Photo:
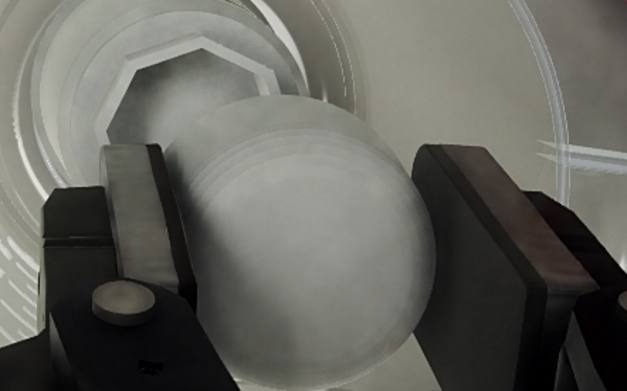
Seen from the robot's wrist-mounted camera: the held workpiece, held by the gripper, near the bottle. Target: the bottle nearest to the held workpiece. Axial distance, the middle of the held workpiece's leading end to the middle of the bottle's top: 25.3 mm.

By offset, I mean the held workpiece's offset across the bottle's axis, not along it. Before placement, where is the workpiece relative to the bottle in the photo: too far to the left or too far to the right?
It's too far to the right.

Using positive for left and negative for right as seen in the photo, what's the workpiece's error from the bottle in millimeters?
-7 mm

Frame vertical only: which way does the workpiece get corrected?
Toward the top

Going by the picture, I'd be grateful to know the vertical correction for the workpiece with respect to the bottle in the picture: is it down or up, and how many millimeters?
Up, 8 mm

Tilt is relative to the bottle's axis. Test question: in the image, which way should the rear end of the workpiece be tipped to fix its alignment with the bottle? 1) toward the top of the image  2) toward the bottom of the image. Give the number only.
1

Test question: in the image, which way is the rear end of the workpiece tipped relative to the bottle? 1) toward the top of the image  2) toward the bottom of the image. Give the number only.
2
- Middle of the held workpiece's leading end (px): (276, 233)
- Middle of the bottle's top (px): (195, 136)
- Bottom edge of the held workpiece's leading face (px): (272, 369)
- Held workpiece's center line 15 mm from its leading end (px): (303, 266)
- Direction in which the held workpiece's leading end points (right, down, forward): [0.03, -0.13, 0.99]
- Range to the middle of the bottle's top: 19.7 cm
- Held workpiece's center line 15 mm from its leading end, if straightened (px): (298, 260)
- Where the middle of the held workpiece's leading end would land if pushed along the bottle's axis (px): (247, 197)
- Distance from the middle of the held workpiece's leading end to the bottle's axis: 11 mm
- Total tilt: 3 degrees
